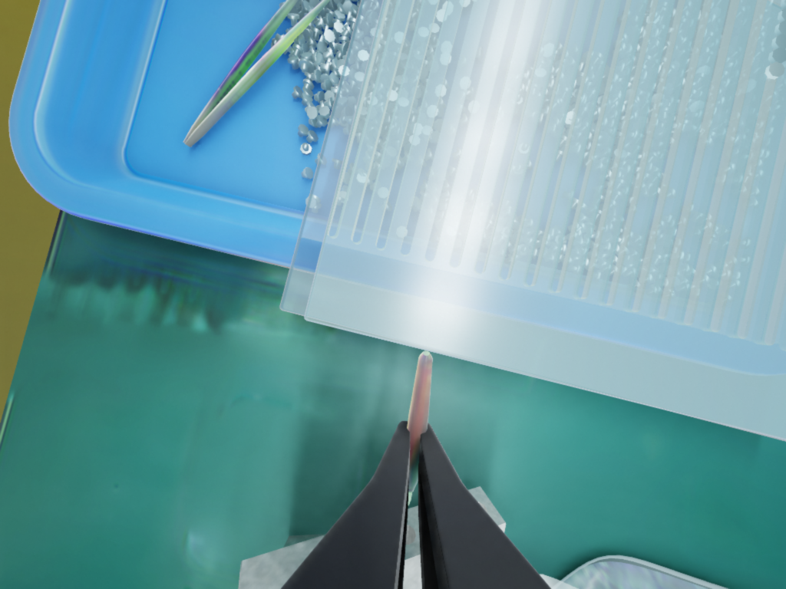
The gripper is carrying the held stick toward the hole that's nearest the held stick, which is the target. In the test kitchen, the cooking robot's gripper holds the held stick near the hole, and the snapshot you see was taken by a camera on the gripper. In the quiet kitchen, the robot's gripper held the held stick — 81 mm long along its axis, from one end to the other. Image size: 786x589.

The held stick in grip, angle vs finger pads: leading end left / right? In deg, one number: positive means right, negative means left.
-2
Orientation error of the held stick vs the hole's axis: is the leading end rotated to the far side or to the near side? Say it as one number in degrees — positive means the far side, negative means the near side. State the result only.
16
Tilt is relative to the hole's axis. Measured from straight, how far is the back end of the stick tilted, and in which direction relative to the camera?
16°, toward the camera
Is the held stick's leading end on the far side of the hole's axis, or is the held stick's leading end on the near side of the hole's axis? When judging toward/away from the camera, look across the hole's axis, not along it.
Far side
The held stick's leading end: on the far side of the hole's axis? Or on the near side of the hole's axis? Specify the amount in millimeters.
3.2 mm to the far side
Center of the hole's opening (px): (406, 534)
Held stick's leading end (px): (407, 504)
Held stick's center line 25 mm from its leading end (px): (411, 471)
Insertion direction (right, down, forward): [-0.05, 0.96, 0.29]
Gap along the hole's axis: 11.6 mm
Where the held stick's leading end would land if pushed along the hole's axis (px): (406, 526)
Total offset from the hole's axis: 3.2 mm
